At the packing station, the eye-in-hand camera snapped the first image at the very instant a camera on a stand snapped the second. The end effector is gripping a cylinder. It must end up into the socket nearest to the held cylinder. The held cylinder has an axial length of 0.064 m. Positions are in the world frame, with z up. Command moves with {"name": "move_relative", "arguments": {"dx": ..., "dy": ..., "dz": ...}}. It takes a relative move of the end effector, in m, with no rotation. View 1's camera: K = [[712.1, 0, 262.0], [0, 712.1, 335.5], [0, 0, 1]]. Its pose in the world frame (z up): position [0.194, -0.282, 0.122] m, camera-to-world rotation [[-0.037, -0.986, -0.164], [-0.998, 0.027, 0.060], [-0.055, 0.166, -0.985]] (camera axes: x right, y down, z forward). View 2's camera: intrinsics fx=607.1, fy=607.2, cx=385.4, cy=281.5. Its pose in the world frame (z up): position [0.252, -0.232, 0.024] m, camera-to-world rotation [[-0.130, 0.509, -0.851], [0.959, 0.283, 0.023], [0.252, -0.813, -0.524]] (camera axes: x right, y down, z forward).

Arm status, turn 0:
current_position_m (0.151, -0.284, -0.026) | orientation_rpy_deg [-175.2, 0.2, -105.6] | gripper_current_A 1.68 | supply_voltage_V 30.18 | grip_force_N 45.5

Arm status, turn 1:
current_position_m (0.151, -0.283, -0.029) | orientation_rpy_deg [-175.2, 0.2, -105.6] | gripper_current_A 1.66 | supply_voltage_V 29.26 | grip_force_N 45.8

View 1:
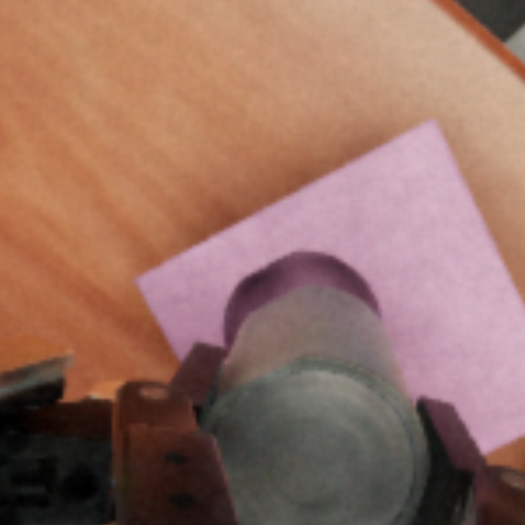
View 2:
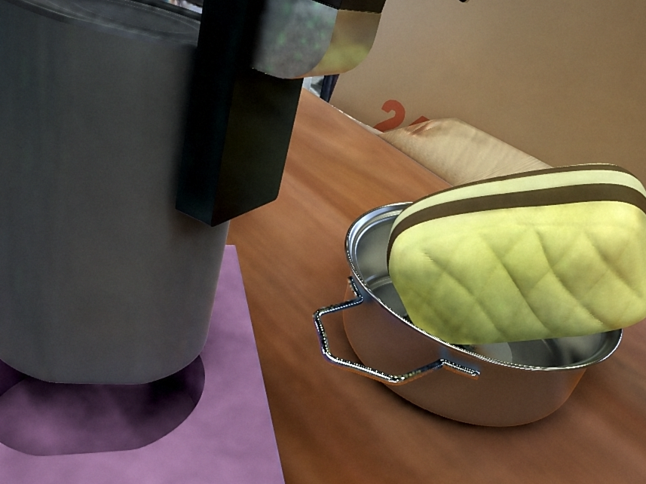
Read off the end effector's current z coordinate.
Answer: -0.029
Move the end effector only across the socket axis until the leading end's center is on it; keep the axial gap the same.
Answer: {"name": "move_relative", "arguments": {"dx": 0.008, "dy": 0.002, "dz": 0.000}}
